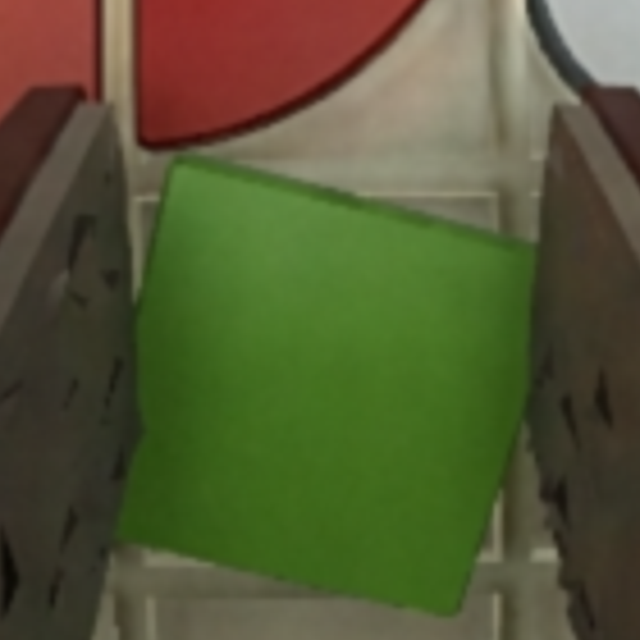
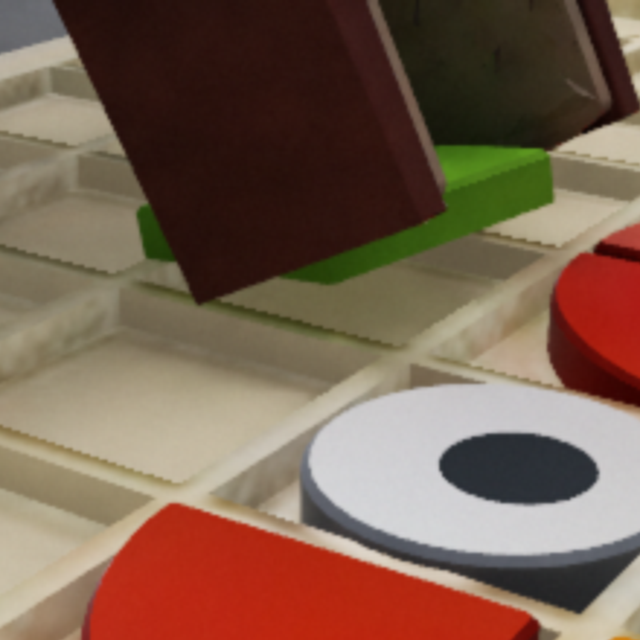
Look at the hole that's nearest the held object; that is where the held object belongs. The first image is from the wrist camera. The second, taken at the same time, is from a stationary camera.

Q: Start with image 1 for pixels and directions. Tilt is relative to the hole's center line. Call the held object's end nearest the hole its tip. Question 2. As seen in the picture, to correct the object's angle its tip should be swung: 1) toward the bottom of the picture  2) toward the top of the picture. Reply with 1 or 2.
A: 1

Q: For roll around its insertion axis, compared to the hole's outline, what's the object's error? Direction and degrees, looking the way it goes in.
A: Clockwise 16°
